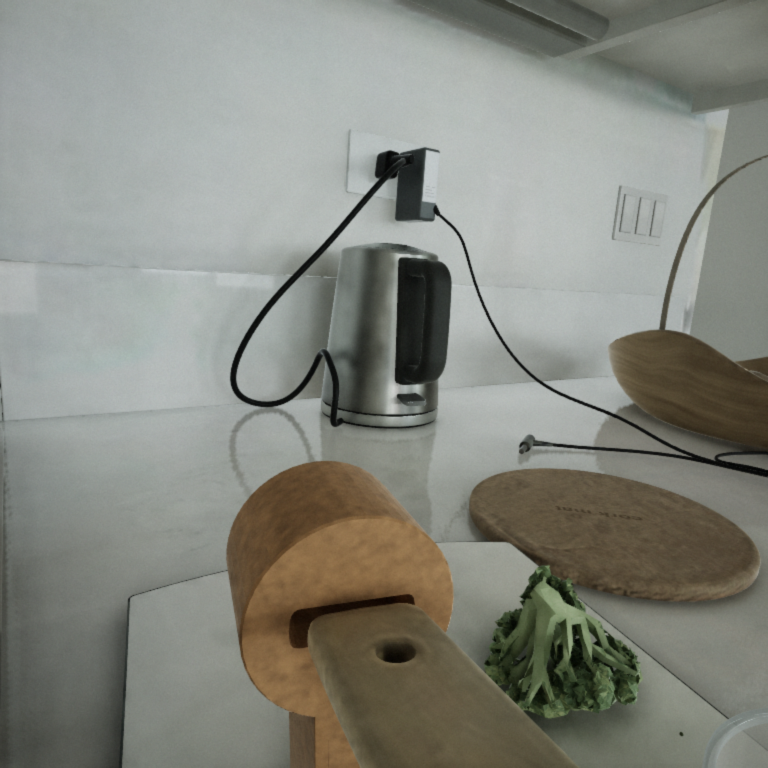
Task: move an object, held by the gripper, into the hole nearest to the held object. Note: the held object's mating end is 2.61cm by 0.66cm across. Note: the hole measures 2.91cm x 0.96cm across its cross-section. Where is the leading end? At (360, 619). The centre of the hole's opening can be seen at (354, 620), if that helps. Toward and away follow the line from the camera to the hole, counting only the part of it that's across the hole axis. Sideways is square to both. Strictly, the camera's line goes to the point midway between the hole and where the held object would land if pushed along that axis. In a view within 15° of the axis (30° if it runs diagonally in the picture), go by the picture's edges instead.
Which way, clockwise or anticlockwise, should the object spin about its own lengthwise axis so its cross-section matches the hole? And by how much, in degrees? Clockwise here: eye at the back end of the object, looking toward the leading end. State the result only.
0°

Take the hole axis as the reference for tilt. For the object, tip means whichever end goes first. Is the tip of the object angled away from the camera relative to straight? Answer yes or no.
yes

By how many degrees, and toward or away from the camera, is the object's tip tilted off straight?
8 degrees, away from the camera.

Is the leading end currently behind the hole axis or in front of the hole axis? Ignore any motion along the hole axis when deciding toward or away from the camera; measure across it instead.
in front

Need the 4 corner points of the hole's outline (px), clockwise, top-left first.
(289, 610), (416, 592), (412, 629), (288, 650)

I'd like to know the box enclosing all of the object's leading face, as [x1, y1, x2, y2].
[310, 600, 407, 639]

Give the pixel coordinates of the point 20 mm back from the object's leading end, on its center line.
(395, 668)

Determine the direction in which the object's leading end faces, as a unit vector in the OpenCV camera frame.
[-0.35, -0.06, 0.93]

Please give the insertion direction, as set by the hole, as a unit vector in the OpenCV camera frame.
[-0.33, -0.21, 0.92]

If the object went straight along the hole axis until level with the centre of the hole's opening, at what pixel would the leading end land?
(355, 609)
